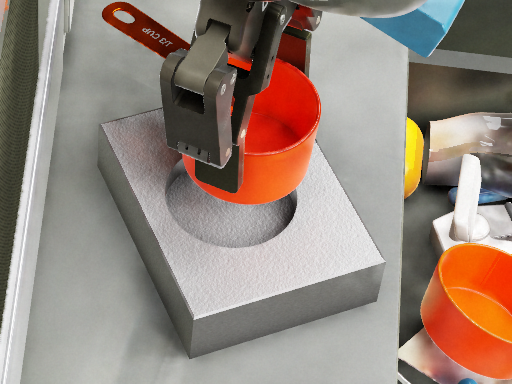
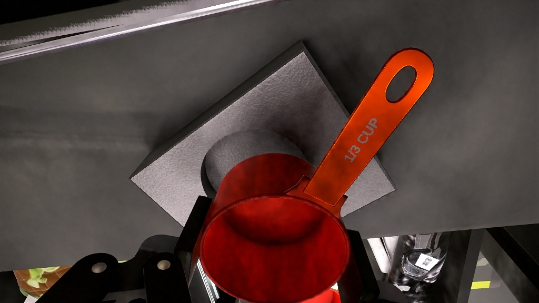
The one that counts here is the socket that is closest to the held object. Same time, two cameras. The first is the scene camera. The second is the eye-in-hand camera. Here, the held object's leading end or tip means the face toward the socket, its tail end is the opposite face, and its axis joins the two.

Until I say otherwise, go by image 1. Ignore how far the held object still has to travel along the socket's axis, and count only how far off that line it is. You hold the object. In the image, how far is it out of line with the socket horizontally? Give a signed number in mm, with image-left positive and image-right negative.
-4.6 mm
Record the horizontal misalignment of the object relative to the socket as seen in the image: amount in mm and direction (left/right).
4.6 mm right
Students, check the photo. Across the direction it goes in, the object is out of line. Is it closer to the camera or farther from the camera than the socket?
Farther
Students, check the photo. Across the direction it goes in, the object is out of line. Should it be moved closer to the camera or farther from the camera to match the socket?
Closer
